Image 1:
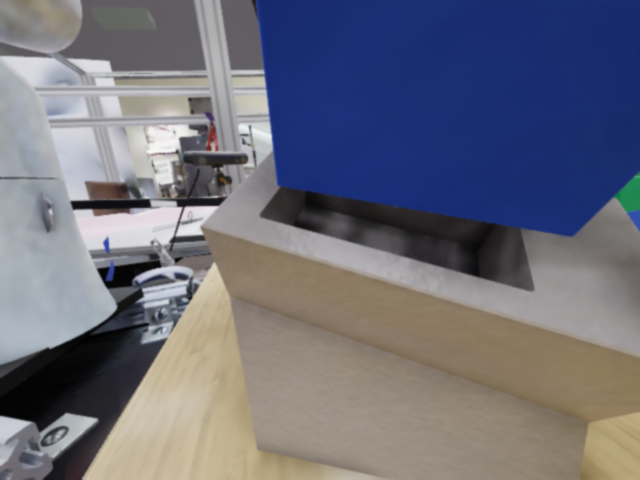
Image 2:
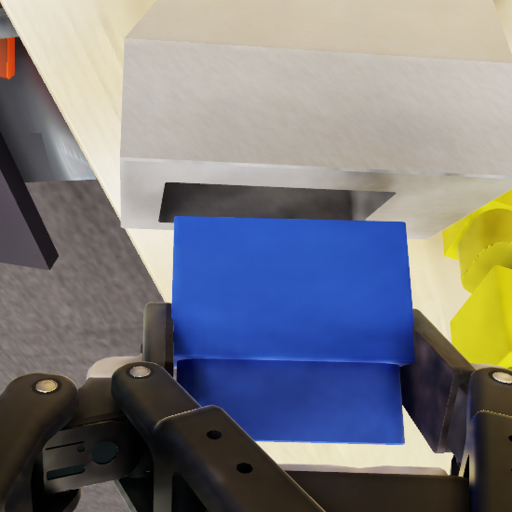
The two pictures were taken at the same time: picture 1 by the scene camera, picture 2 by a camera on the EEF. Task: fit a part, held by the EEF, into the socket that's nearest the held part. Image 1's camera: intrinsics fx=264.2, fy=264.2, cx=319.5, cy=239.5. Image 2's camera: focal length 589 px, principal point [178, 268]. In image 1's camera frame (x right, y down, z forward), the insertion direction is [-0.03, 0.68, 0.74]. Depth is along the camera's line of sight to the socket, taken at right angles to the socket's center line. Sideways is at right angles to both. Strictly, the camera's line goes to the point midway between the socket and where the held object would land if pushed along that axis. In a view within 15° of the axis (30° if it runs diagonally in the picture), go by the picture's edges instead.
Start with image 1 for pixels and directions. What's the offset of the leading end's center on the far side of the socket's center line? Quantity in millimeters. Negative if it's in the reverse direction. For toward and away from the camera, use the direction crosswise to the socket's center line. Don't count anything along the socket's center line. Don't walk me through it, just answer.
3.3
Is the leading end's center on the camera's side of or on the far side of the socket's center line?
Far side
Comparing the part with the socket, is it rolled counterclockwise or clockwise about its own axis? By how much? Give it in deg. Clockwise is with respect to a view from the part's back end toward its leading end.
Counterclockwise, 5°
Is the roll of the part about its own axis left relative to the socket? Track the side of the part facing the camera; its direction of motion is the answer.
No
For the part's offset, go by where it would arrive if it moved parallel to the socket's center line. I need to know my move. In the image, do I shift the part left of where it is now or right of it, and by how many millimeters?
Left of it, 2.3 mm
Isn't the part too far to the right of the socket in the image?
Yes
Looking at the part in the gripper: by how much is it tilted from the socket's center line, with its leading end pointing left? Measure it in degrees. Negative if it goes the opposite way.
-1
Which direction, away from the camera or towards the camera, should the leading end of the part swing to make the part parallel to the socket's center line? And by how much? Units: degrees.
Away, 1°
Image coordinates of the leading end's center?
[413, 172]
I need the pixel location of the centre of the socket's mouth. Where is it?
[392, 207]
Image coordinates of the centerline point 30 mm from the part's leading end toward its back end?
[460, 22]
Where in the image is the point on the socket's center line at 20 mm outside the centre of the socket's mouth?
[413, 138]
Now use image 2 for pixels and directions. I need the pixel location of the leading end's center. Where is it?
[280, 236]
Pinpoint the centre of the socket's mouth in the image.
[268, 208]
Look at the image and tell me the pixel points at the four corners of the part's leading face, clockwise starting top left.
[174, 215], [406, 221], [369, 254], [174, 249]
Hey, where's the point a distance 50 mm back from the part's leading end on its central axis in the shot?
[284, 409]
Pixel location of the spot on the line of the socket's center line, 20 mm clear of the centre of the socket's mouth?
[270, 271]
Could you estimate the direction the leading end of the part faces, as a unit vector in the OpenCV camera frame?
[0.02, -0.96, 0.27]
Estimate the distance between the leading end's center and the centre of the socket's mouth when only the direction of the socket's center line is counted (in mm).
10.0 mm
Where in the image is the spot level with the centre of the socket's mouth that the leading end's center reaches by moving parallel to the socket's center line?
[279, 205]
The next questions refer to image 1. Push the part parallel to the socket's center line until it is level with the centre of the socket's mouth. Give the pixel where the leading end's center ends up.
[403, 202]
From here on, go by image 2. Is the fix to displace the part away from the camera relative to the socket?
Yes
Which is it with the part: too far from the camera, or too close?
Too close to the camera, 2.4 mm.
